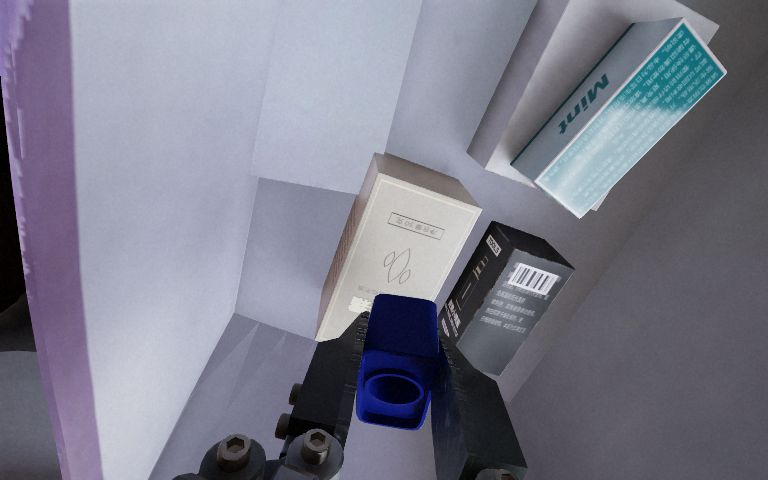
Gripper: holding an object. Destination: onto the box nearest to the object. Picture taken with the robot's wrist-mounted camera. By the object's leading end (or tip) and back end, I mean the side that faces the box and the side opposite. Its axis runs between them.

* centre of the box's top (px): (392, 280)
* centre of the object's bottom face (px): (400, 334)
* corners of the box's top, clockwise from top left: (379, 172), (484, 210), (402, 361), (313, 340)
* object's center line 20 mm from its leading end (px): (394, 381)
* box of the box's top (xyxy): [313, 172, 484, 361]
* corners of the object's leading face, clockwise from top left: (373, 288), (440, 298), (422, 371), (368, 363)
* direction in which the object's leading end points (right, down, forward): [0.13, -0.62, 0.77]
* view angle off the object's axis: 53°
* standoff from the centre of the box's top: 37.6 mm
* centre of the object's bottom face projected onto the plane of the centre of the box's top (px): (392, 280)
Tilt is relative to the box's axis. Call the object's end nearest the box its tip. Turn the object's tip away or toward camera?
away
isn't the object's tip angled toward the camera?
yes
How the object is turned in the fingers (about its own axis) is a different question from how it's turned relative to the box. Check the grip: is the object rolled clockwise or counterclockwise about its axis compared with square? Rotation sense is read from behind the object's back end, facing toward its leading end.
counterclockwise
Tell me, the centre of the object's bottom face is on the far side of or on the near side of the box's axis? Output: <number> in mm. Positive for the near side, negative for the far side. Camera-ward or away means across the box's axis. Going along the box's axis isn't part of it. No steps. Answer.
-0.2
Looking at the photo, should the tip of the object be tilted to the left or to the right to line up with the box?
To the left.
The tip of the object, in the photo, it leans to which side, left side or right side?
right
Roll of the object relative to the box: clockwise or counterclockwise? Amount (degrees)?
counterclockwise, 17°
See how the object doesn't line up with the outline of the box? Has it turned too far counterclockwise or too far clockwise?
counterclockwise
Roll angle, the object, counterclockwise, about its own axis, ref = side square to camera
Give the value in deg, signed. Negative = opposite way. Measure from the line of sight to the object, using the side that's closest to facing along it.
-1
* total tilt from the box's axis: 16°
